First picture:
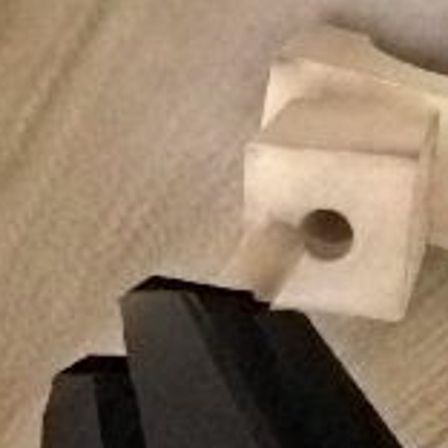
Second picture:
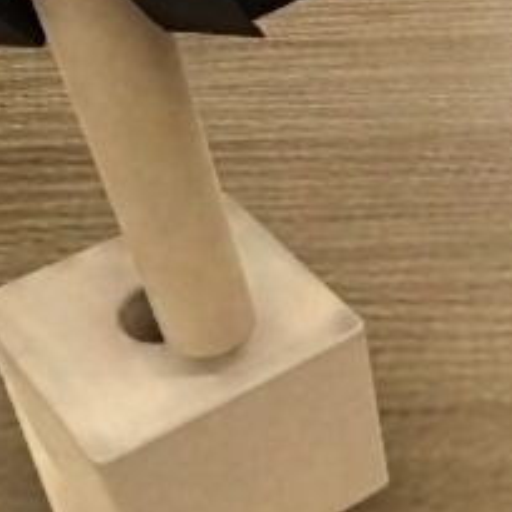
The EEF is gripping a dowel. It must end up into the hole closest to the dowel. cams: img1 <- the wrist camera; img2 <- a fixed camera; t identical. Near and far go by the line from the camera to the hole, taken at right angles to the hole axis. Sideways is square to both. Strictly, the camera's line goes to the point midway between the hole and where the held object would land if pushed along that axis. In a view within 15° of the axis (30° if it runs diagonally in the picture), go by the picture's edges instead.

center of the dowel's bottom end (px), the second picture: (210, 326)
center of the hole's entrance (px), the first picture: (325, 236)
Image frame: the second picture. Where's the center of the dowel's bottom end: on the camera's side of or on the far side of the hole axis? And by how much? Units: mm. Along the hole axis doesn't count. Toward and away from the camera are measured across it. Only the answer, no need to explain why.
camera's side, 6.8 mm
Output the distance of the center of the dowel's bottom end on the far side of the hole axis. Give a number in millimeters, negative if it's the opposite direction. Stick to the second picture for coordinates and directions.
-6.8
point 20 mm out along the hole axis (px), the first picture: (295, 288)
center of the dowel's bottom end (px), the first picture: (278, 244)
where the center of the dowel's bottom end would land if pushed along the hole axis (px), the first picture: (282, 239)
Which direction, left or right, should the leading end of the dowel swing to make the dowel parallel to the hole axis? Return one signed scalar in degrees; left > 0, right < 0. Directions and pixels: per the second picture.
+1
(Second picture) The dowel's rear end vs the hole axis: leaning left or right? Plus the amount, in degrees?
left, 1 deg
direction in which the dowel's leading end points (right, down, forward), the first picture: [0.29, -0.43, 0.85]
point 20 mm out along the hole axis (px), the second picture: (112, 158)
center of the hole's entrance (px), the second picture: (165, 308)
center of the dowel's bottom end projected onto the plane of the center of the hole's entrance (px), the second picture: (215, 341)
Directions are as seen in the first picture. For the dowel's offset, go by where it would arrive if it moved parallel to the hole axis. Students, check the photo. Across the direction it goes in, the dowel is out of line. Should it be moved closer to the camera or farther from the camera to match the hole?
Closer
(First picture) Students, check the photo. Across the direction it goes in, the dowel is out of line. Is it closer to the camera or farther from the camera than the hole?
Farther
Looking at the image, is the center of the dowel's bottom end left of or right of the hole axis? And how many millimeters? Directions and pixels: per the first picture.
left, 6.0 mm
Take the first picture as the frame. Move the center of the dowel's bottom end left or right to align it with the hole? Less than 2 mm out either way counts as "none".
right
